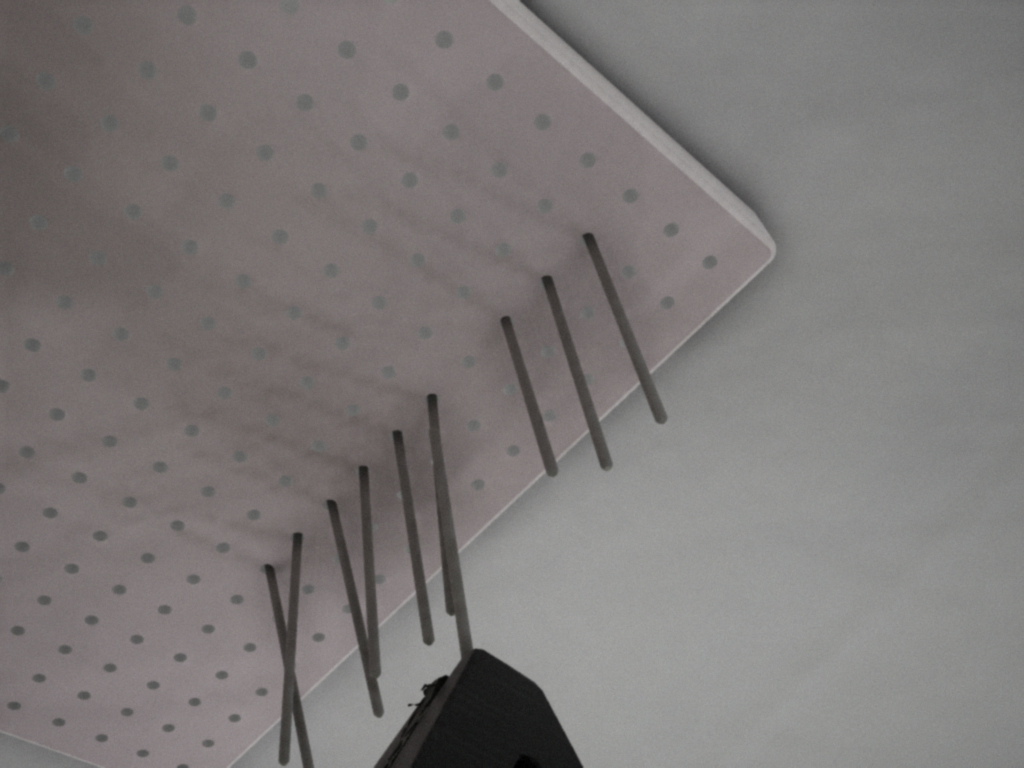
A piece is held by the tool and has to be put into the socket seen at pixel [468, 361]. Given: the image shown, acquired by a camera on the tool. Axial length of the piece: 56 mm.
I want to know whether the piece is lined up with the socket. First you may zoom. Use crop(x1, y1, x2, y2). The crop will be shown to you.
crop(290, 330, 610, 650)
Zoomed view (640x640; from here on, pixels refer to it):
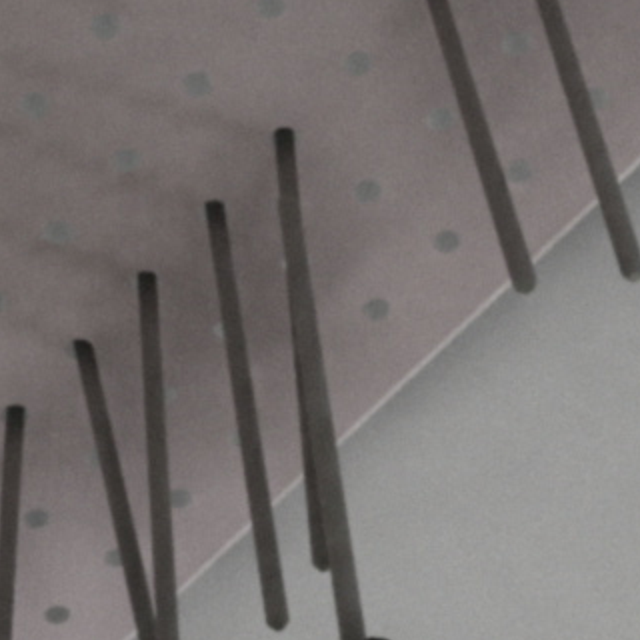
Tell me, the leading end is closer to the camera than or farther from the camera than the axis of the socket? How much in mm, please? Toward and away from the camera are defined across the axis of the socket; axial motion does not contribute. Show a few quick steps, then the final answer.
Leading end at (287, 196), socket at (357, 63)
Gap along the axis ≈ 18.5 mm
Pushed straight in, it lands at (267, 61)
Its miss has a component of 17.5 px closer to the camera
Scale that way ≈ 9.56 px/mm
Offset = 17.5 / 9.56 = 1.8 mm
So: closer, 1.8 mm
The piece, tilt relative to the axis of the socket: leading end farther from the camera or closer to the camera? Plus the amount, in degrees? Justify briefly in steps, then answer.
If it were straight, the piece would be seen about 39° from end-on
It's seen about 43° from end-on
Its back end leans 43 - 39 = 4° farther from the camera, so its leading end points closer to the camera
So: closer, 4°
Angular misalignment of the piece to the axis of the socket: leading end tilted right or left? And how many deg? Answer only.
0°
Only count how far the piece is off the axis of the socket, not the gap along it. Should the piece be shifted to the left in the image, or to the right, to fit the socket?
It should be shifted to the right.
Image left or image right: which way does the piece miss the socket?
Image left
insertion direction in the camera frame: [-0.14, -0.59, 0.79]
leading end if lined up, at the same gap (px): (383, 198)
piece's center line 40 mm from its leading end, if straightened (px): (342, 583)
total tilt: 4°
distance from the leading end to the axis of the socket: 7.7 mm
